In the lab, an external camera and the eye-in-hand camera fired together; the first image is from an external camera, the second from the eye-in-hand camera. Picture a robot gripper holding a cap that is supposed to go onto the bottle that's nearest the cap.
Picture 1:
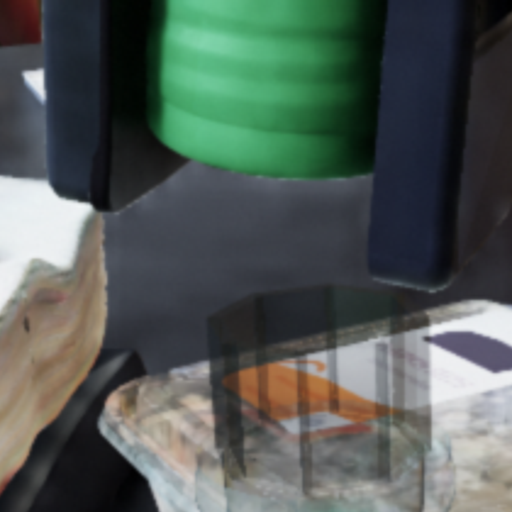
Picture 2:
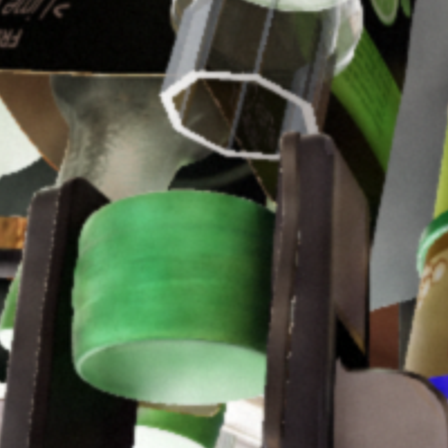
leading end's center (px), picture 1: x=283, y=132
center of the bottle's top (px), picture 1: x=315, y=316
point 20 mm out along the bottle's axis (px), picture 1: x=305, y=104
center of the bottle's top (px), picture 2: x=239, y=117
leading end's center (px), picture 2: x=187, y=234
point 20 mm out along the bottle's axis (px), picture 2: x=204, y=257
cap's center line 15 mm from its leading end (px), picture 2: x=184, y=353
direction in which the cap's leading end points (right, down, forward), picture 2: [0.02, -0.87, 0.50]
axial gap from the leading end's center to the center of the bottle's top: 17 mm
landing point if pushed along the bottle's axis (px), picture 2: x=219, y=115
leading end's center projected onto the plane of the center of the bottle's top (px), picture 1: x=293, y=312

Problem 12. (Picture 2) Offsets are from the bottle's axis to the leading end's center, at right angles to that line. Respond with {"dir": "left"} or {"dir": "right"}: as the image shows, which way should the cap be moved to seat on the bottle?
{"dir": "right"}

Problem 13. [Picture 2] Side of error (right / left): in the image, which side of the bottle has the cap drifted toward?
Left

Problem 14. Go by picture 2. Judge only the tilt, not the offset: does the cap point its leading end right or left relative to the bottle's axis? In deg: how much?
left, 12 degrees

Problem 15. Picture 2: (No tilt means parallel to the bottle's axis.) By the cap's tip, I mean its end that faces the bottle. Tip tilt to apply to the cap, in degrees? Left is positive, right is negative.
-12°
